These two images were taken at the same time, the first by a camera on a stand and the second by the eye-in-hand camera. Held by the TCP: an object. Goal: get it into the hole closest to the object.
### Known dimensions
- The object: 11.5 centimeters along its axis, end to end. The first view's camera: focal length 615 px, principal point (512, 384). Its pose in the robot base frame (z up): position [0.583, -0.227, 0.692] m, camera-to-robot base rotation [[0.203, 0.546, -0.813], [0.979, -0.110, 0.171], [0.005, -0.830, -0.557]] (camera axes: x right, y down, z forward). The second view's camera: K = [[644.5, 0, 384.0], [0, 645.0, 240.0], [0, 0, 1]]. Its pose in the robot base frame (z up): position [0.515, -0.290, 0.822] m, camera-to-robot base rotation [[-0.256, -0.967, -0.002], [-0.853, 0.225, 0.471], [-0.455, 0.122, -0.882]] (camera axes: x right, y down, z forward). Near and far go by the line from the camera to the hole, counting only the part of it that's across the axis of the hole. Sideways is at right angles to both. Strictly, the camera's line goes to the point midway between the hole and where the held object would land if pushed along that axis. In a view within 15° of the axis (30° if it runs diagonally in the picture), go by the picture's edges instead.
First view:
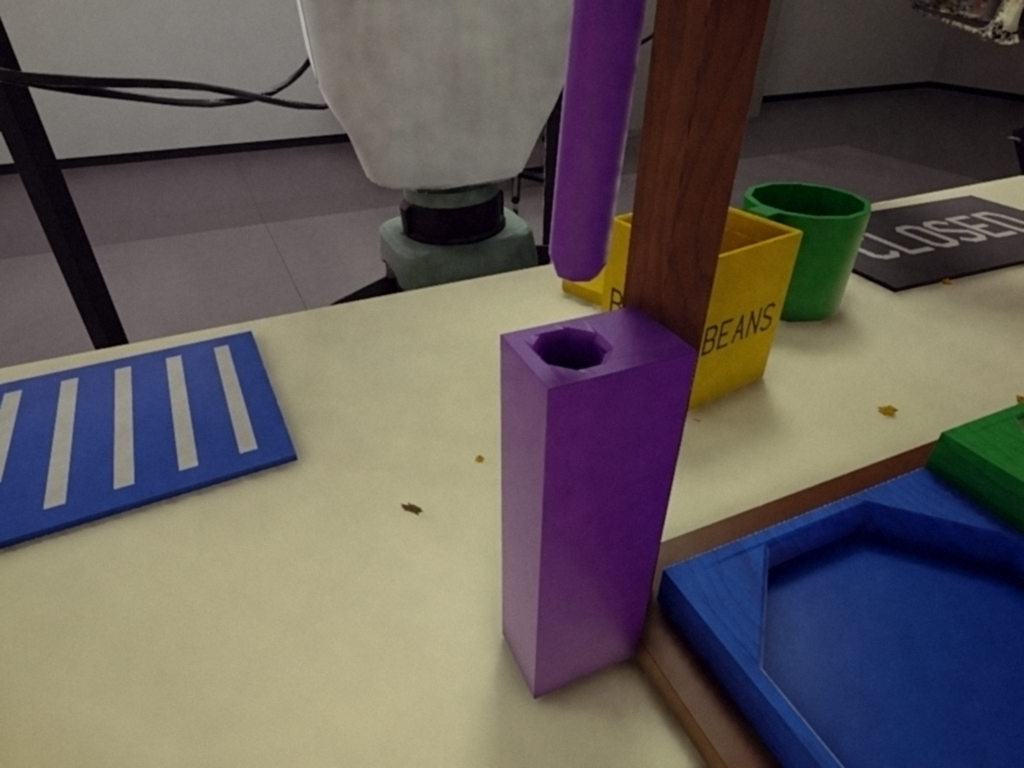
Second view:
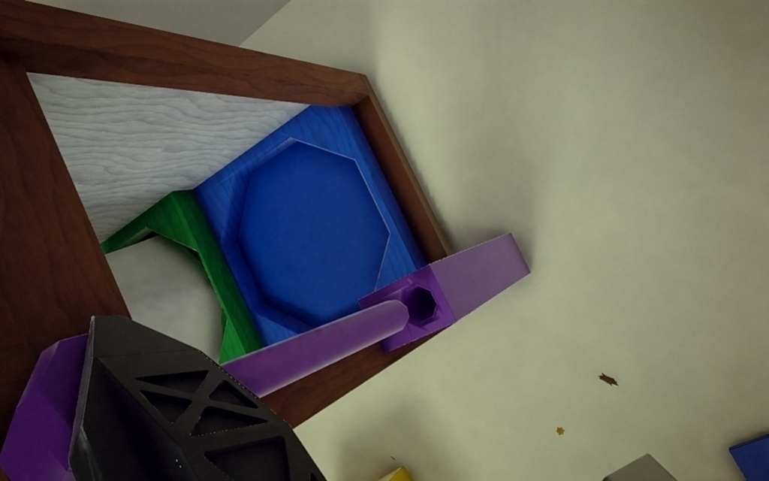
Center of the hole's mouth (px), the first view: (572, 347)
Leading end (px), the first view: (576, 274)
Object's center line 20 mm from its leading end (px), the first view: (591, 148)
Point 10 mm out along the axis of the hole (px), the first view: (576, 296)
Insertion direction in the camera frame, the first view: [0.00, 0.83, 0.56]
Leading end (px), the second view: (398, 313)
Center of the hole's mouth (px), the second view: (417, 304)
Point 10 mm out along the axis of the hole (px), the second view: (404, 311)
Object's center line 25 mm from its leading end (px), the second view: (354, 332)
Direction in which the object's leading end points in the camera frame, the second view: [0.50, -0.11, 0.86]
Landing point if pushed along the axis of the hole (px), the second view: (418, 303)
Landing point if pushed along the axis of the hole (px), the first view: (571, 349)

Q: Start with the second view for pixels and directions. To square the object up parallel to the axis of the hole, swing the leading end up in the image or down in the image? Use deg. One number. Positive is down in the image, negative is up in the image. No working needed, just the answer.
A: -2

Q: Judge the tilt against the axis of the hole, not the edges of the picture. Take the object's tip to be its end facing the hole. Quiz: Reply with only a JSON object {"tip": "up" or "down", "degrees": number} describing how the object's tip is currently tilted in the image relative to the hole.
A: {"tip": "down", "degrees": 2}

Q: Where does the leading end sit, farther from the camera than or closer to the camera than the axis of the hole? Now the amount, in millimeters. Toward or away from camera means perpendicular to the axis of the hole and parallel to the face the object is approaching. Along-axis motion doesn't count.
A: 0.5 mm closer

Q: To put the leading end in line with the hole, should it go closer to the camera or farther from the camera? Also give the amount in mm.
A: 0.5 mm farther

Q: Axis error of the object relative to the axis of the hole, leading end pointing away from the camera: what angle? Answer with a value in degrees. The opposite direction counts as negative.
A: -2

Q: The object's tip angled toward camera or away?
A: toward

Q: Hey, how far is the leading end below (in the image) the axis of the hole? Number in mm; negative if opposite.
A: -0.3

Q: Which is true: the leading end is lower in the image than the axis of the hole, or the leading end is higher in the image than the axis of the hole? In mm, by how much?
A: 0.3 mm higher

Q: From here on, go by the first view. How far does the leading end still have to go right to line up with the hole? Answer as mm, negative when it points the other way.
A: 0.3
